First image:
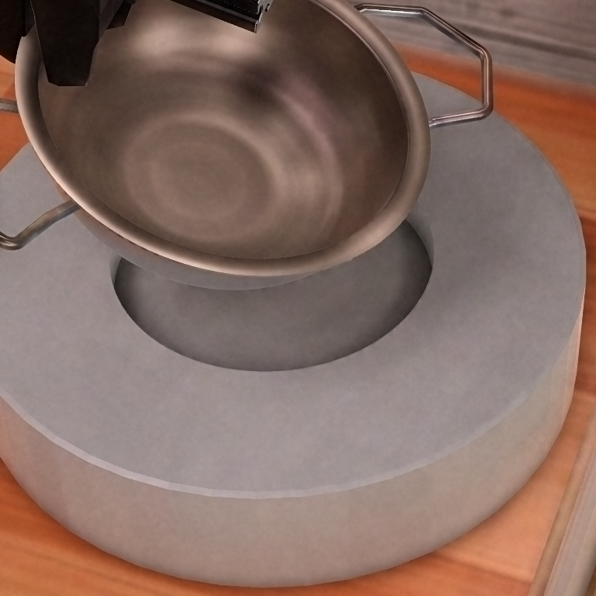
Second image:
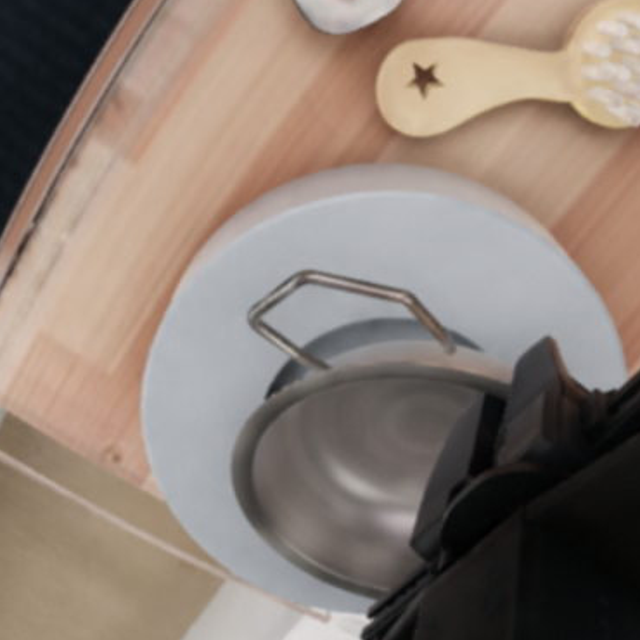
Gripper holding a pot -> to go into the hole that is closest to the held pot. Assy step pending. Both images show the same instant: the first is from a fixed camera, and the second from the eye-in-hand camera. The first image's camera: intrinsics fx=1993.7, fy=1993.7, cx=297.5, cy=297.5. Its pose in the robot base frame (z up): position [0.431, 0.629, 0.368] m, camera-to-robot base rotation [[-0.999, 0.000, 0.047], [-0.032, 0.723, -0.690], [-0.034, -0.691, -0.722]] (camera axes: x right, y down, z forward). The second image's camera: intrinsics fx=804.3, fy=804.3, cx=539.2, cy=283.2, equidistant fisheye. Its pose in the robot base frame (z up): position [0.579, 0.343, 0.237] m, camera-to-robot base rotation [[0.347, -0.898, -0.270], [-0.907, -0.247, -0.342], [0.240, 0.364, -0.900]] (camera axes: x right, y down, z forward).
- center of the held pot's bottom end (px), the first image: (198, 182)
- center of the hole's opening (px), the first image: (271, 249)
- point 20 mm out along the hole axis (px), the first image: (267, 188)
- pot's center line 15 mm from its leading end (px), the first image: (213, 142)
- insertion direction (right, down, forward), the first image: [0.03, 0.69, 0.72]
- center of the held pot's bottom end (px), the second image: (429, 423)
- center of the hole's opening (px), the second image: (389, 436)
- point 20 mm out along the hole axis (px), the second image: (395, 474)
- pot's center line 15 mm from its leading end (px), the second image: (424, 464)
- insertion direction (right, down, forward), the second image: [-0.24, -0.36, 0.90]
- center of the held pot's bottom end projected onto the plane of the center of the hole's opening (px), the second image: (422, 393)
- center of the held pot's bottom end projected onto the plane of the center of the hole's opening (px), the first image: (203, 234)
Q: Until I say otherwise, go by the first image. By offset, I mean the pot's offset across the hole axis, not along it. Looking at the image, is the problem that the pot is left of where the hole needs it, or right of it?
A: It's left of it.
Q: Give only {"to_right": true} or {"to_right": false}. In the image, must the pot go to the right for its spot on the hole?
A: {"to_right": true}
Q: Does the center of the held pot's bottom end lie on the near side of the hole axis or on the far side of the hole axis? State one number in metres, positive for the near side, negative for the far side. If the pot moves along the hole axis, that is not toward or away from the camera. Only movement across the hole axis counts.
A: -0.007
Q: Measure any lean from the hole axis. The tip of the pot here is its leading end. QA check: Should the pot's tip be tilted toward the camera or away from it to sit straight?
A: The tip should be tilted 9° toward the camera.
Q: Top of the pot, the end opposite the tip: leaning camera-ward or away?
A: Camera-ward
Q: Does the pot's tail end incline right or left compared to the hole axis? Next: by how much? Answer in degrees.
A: 16° right
